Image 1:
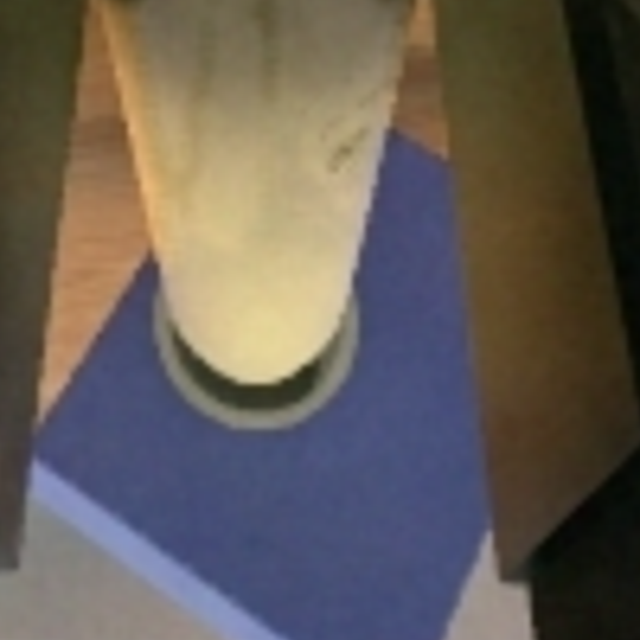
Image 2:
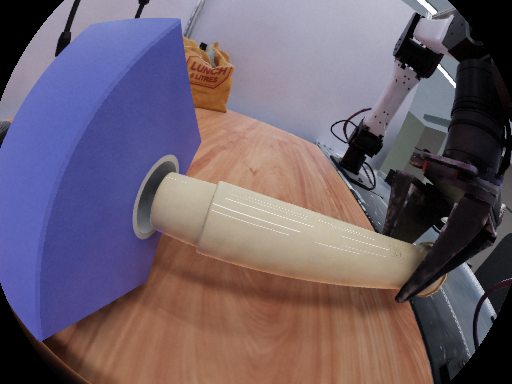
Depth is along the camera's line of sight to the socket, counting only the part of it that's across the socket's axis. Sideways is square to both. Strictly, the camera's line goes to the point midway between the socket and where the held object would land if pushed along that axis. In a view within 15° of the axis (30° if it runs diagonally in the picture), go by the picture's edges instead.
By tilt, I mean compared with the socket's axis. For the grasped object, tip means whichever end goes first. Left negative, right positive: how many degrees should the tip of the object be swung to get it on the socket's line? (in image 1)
-6°
